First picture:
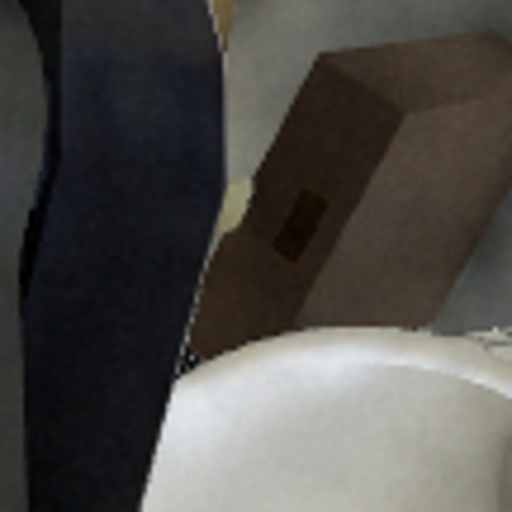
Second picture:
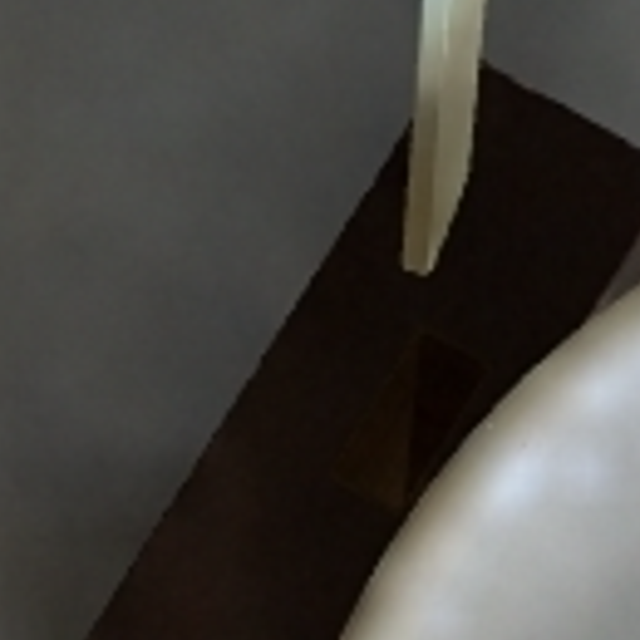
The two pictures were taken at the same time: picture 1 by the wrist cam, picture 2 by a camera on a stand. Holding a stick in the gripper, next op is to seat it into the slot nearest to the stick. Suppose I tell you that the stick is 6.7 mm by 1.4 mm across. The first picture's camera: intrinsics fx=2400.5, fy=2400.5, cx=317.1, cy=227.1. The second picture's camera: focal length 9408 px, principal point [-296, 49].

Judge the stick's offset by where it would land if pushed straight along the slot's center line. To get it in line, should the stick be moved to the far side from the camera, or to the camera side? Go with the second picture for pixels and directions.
To the camera side, 5.2 mm.
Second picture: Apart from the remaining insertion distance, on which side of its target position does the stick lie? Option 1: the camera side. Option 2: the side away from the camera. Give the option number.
2
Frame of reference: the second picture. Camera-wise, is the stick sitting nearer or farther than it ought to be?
farther
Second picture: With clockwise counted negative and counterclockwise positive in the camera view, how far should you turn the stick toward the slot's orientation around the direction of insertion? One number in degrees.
-10°
